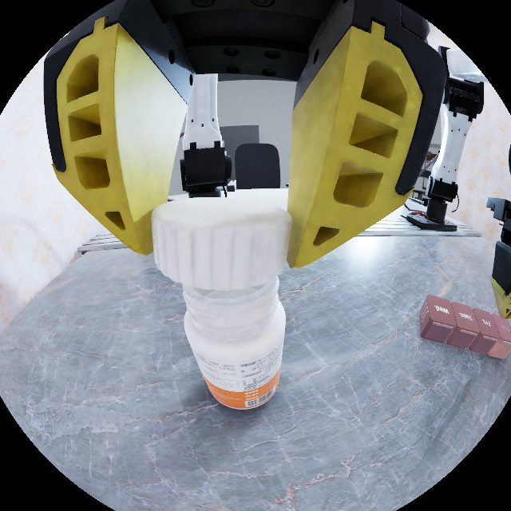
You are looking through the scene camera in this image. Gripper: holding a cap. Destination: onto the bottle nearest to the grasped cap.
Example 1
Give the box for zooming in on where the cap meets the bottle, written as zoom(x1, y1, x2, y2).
zoom(140, 170, 340, 370)
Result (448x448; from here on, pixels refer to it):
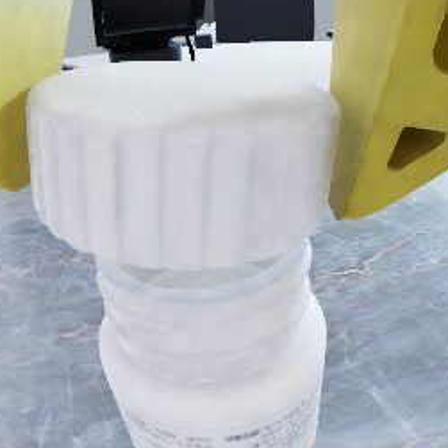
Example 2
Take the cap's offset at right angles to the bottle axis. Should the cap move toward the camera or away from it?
away
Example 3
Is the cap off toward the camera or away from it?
toward
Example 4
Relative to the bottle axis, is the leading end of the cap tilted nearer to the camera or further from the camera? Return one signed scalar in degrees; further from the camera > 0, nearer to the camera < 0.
0
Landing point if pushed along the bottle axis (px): [188, 249]
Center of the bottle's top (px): [199, 230]
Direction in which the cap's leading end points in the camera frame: [-0.10, 0.90, 0.41]
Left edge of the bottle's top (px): [92, 241]
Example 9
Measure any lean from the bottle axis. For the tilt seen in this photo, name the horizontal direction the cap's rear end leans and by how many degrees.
Right, 7°
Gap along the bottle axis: 10.8 mm
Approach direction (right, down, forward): [0.03, 0.90, 0.44]
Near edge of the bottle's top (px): [210, 299]
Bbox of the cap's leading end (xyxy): [34, 139, 325, 270]
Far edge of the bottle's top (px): [193, 184]
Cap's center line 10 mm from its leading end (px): [183, 118]
